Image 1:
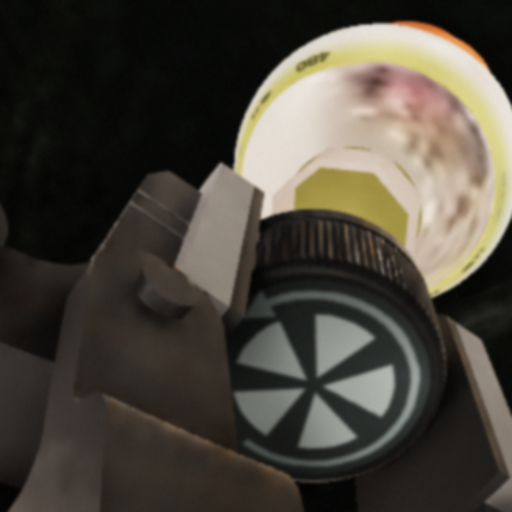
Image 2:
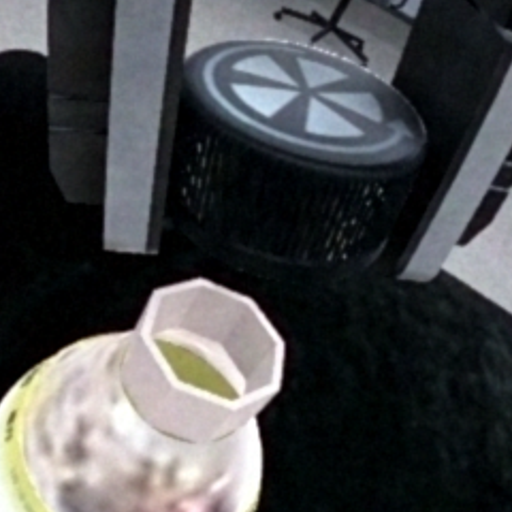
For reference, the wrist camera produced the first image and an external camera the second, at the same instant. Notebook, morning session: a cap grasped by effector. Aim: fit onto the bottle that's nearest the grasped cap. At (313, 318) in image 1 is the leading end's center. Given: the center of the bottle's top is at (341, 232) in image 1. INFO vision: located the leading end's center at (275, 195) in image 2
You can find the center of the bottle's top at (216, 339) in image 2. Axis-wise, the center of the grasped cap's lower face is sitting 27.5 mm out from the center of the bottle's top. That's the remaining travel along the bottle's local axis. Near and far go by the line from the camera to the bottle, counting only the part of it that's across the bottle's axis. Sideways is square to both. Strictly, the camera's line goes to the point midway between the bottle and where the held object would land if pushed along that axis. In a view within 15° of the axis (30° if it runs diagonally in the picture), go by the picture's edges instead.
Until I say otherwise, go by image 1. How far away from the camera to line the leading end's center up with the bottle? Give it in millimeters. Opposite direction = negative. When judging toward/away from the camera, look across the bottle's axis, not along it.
-4.1

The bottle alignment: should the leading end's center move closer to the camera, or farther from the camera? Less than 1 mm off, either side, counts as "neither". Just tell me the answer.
closer

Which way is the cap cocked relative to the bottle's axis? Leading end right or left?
left

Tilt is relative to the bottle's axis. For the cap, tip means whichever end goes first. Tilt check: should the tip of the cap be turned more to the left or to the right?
right

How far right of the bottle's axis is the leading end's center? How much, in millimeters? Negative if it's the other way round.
+2.1
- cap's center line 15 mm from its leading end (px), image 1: (313, 379)
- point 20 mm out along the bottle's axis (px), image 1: (321, 269)
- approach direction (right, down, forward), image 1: [0.16, -0.27, 0.95]
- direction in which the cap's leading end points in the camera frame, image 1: [-0.02, -0.38, 0.92]
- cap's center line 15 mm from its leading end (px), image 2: (305, 99)
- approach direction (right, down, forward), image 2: [-0.34, 0.64, 0.69]
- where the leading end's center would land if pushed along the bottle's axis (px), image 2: (199, 318)
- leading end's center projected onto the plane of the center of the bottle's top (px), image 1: (342, 259)
